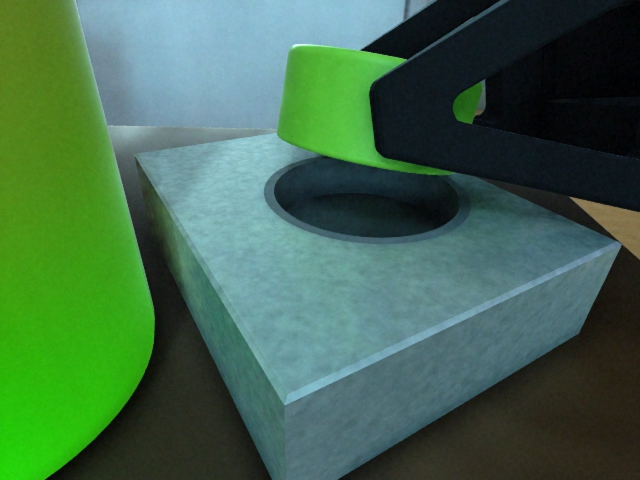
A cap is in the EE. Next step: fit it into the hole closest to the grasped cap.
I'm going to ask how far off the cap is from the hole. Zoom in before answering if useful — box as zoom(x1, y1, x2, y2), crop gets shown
zoom(210, 0, 540, 330)
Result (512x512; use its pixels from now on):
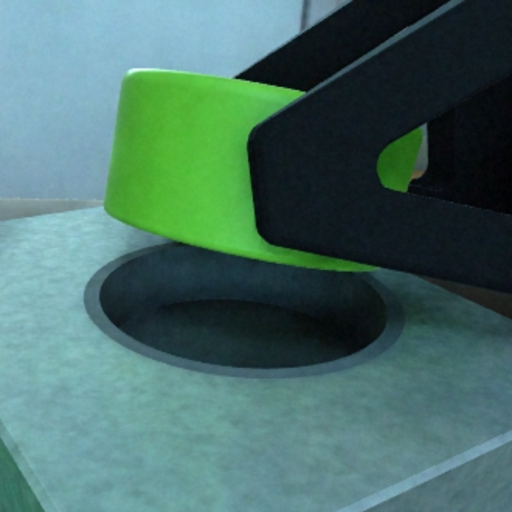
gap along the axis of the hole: 9 mm
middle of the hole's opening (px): [241, 294]
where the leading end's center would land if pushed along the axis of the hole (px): [237, 284]
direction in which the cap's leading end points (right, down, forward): [-0.18, 0.92, 0.34]
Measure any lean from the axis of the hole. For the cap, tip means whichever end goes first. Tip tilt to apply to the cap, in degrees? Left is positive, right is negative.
-7°
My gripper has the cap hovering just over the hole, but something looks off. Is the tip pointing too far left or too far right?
Too far left.
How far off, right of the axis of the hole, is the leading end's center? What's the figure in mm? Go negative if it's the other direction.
-1
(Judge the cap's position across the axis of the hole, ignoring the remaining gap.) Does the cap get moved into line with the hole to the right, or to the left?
right
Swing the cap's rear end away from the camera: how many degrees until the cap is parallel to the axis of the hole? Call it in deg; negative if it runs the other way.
-13
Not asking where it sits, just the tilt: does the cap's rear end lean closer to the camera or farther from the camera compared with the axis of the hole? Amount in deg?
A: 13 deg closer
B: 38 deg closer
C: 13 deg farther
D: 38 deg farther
C
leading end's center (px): [241, 235]
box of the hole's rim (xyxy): [100, 243, 388, 368]
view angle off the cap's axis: 83 deg
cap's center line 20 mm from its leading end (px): [269, 112]
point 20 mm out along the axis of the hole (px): [252, 178]
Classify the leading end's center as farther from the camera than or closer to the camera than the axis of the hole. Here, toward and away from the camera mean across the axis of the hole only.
farther
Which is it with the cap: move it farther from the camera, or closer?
Move it closer to the camera, 4 mm.
